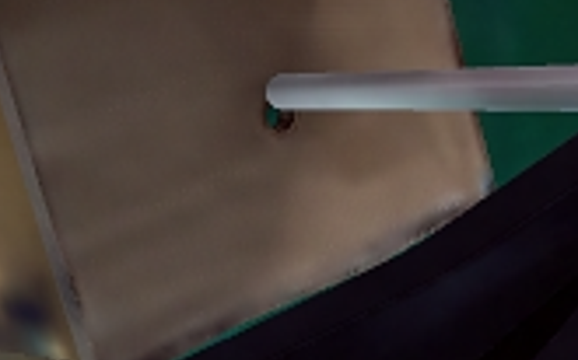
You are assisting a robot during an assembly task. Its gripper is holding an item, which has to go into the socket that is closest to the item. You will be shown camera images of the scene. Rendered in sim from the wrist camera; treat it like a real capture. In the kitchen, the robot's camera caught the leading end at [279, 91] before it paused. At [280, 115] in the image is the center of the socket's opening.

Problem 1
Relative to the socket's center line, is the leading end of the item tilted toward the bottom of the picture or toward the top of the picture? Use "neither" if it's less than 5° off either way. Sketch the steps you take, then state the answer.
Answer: Leading end at [279, 91]
50 mm back along its center line: [482, 89]
If it were straight, that would be at [525, 88]
The difference has a component of 0.8 px toward the bottom of the picture
At about 8.86 px/mm, that's 0.8 / 8.86 = 0.1 mm
Its back end leans asin(0.1 / 50) = 0° that way
Answer: neither
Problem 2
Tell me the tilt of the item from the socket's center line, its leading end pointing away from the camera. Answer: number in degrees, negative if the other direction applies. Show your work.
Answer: Leading end at [279, 91]
50 mm back along its center line: [482, 89]
If it were straight, that would be at [525, 88]
The difference has a component of 40.6 px nearer to the camera
At about 6.57 px/mm, that's 40.6 / 6.57 = 6.2 mm
Its back end leans asin(6.2 / 50) = 7° that way, so its leading end points further from the camera
Answer: +7
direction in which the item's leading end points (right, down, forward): [-0.57, 0.04, 0.82]
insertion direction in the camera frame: [-0.66, 0.04, 0.75]
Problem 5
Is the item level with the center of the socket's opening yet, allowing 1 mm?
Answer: yes
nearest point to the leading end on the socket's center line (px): [284, 115]
